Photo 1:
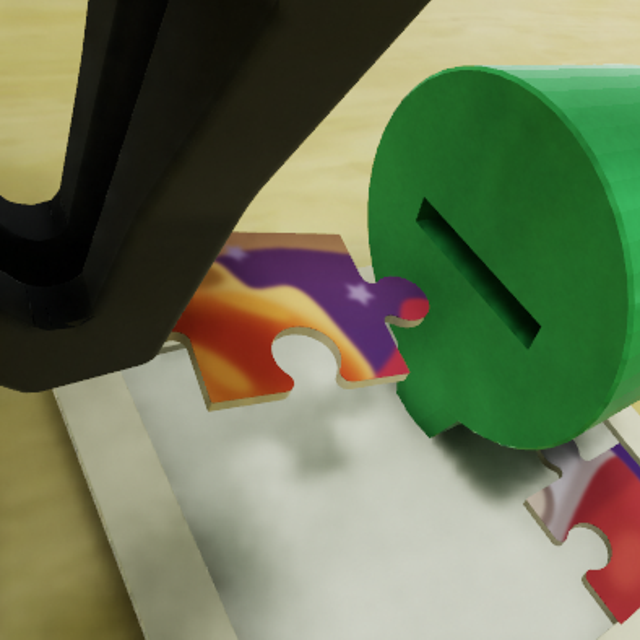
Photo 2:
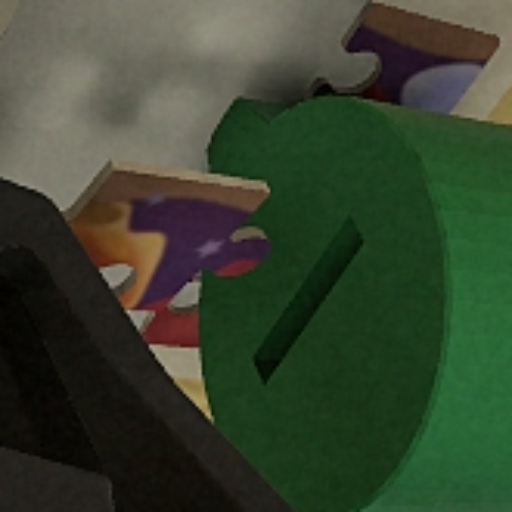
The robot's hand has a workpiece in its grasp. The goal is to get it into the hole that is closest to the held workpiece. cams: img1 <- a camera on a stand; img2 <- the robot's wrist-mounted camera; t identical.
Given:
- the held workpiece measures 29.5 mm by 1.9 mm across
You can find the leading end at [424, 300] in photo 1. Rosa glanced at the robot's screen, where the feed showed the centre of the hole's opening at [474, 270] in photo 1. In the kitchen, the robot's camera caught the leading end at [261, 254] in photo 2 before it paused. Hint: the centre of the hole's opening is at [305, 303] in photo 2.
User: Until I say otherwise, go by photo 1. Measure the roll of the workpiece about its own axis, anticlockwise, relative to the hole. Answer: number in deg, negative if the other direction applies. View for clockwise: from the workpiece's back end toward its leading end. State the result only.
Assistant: -5

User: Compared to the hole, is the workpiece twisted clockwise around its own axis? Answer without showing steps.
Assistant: yes

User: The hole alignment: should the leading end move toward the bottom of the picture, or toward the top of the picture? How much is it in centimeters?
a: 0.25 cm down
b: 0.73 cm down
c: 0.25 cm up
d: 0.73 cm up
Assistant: c

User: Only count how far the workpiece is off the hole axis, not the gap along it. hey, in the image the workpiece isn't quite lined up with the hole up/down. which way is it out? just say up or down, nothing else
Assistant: down

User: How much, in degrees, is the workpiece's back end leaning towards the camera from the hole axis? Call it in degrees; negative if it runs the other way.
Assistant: 2

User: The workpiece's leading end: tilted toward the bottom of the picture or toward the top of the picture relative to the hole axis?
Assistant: down

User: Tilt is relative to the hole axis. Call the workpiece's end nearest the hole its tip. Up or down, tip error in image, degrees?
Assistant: Down 11°

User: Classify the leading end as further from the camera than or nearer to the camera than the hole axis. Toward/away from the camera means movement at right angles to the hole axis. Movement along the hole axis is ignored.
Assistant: further

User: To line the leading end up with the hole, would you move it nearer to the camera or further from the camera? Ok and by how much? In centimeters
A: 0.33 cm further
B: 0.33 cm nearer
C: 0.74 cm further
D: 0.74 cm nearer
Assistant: D
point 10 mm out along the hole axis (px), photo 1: [427, 283]
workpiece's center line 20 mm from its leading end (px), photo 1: [316, 306]
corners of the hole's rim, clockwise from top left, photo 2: [349, 214], [364, 241], [264, 386], [251, 358]
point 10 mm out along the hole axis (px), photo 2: [252, 298]
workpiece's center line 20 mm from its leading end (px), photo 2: [164, 244]
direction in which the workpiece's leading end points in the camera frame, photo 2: [0.75, 0.14, 0.64]
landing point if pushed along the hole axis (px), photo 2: [295, 258]
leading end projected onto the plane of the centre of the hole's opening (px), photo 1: [453, 291]

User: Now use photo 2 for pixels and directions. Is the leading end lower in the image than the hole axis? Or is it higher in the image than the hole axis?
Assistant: higher

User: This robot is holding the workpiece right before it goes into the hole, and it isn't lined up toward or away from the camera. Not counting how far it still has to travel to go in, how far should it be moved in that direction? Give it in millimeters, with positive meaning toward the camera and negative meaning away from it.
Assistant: +3.6 mm

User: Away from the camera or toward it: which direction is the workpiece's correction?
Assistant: Toward the camera.
